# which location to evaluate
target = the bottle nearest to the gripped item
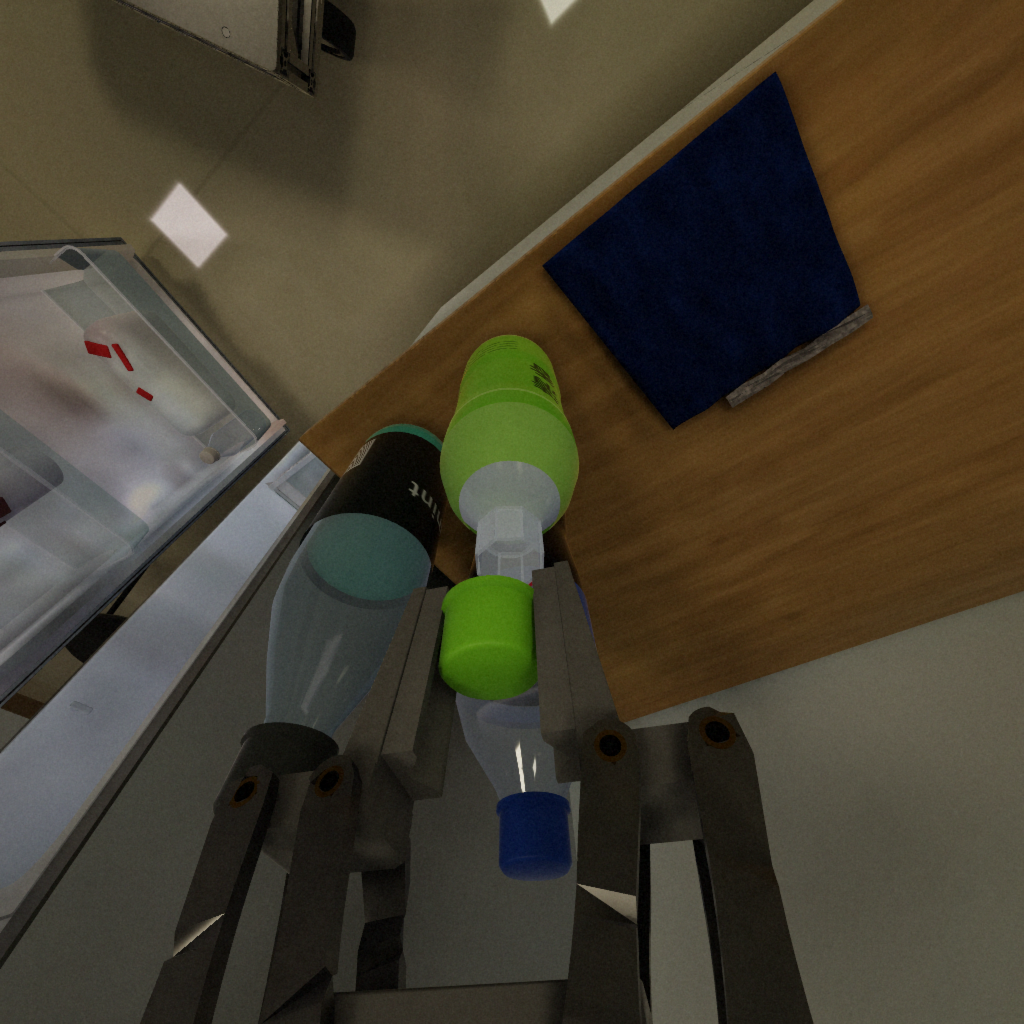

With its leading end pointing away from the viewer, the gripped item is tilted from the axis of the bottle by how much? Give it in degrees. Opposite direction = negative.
-2

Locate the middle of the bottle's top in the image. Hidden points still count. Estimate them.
[509, 563]

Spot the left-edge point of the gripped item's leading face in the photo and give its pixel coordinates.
[441, 610]

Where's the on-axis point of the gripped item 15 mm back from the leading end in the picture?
[491, 651]

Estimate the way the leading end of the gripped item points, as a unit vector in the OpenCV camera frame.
[-0.02, -0.60, 0.80]

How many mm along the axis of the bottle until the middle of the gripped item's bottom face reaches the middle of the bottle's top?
22.0 mm

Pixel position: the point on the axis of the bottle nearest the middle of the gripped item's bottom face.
[510, 610]

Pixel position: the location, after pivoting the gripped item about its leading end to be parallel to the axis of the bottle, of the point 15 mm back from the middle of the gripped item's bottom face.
[491, 650]

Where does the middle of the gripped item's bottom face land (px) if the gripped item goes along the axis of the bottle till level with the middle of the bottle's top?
[494, 564]
